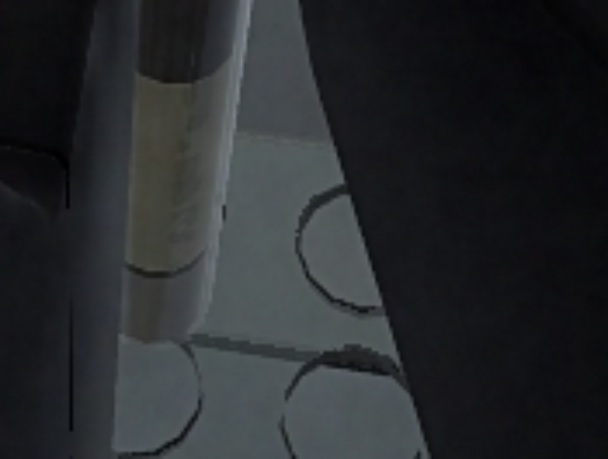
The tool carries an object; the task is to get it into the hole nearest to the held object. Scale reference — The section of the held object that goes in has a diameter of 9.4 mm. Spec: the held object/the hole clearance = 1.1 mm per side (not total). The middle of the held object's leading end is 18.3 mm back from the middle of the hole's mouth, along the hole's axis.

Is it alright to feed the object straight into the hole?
Not yet. Swing the object's top 5 deg to the left and 3 deg further from the camera, pivoting on its lower end. Shift the object 2.6 mm to the left. Then push it straight in.
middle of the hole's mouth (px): (132, 383)
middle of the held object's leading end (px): (151, 290)
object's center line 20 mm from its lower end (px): (161, 174)
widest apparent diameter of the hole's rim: 138 px
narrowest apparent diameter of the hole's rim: 133 px
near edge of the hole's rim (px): (141, 454)
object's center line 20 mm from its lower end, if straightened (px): (135, 164)
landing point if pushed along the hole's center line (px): (163, 388)
